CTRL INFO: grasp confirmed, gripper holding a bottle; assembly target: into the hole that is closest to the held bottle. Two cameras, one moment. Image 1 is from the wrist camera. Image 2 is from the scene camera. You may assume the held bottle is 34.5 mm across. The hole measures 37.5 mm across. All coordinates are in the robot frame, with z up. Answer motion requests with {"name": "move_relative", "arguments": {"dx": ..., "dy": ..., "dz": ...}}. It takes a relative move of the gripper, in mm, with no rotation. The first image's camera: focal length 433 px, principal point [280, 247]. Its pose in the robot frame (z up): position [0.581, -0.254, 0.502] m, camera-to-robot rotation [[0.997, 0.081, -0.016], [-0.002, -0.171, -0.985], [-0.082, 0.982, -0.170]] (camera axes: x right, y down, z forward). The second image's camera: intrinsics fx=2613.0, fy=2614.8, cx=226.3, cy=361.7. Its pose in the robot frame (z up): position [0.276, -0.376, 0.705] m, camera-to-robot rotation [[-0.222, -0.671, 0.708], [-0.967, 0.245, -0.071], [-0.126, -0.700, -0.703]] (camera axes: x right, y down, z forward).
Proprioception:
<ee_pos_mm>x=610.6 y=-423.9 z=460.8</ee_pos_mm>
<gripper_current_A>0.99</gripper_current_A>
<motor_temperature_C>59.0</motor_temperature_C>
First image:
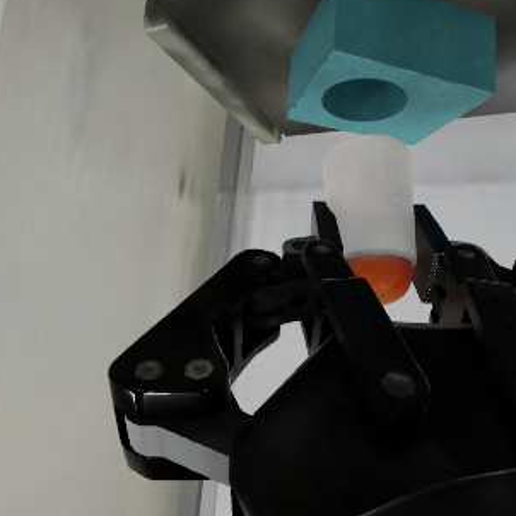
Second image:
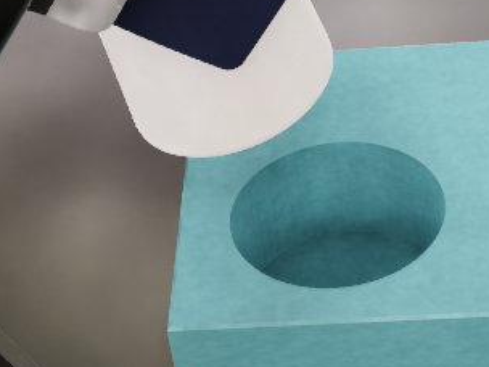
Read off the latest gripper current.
0.99 A
